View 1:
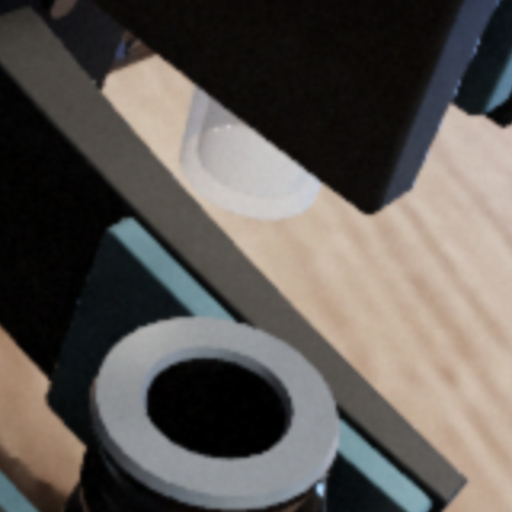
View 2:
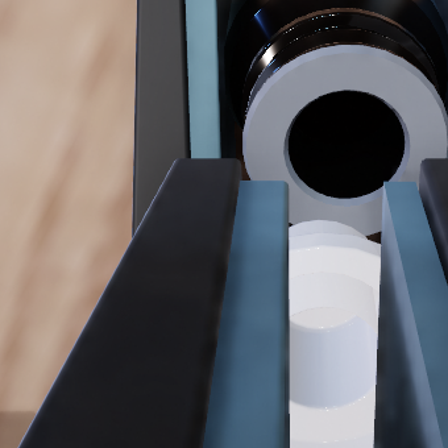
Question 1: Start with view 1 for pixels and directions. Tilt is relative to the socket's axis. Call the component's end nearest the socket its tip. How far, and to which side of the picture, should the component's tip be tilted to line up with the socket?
4° to the right
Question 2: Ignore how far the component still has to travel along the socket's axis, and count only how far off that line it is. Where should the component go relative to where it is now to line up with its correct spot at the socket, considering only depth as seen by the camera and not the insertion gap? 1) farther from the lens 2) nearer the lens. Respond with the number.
2
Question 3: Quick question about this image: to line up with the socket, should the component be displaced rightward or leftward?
It should be displaced rightward.
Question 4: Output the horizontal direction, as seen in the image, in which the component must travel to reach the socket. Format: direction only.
right
